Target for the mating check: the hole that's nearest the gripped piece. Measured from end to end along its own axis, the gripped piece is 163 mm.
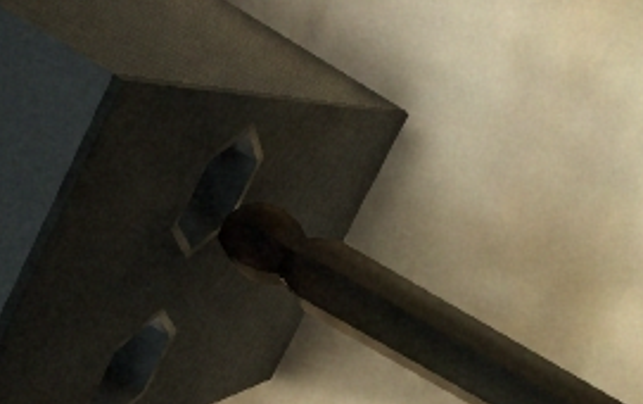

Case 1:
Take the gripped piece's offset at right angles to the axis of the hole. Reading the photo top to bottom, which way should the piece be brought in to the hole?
Toward the top
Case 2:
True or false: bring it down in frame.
False
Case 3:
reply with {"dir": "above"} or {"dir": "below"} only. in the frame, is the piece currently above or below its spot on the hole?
{"dir": "below"}
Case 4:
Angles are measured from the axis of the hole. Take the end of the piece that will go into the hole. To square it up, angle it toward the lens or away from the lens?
Toward the lens
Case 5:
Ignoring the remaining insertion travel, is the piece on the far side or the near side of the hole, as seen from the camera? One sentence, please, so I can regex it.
It is on the far side.
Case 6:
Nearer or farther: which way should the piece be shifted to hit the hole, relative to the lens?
Nearer
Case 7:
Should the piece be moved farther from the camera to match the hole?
No
